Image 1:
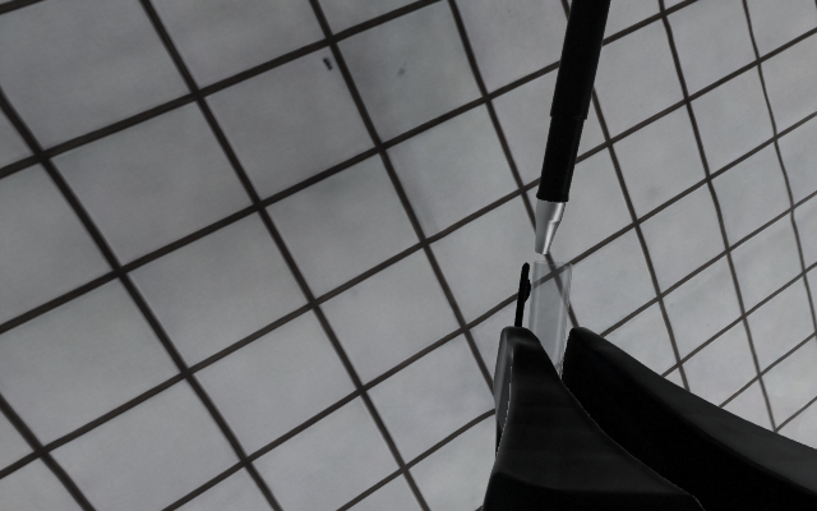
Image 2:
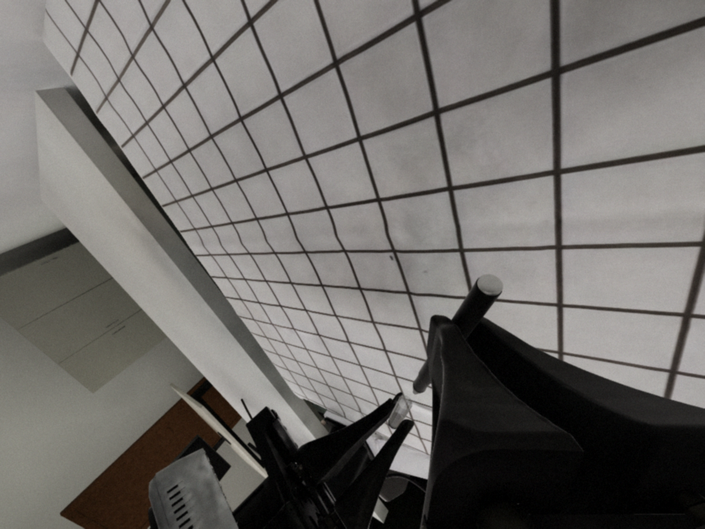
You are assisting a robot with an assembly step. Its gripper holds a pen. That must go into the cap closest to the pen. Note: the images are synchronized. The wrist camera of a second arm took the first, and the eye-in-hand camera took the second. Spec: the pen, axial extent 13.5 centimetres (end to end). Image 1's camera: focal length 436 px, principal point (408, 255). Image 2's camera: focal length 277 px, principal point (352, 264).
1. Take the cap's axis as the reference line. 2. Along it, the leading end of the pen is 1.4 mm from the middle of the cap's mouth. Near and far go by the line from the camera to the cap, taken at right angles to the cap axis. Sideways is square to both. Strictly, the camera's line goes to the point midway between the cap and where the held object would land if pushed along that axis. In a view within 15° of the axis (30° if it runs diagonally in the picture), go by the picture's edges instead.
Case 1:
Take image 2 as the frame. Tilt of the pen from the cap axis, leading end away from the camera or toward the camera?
Away
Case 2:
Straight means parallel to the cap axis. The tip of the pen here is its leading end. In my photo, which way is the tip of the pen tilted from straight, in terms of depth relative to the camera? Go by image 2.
Away from the camera
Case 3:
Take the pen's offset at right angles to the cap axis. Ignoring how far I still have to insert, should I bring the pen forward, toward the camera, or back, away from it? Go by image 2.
I should bring it forward.
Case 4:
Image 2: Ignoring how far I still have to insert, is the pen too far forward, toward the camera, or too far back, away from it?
It's too far back.
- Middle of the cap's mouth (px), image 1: (552, 263)
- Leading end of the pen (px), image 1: (541, 253)
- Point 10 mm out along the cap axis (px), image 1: (556, 224)
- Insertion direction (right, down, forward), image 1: [-0.05, 0.99, 0.12]
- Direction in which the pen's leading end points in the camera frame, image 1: [-0.11, 0.96, 0.27]
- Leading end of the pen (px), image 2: (415, 391)
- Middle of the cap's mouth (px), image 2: (405, 402)
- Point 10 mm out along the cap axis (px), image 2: (408, 396)
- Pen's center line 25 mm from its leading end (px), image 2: (422, 381)
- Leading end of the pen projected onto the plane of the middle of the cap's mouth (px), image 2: (414, 392)
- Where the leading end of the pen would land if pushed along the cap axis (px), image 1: (540, 258)
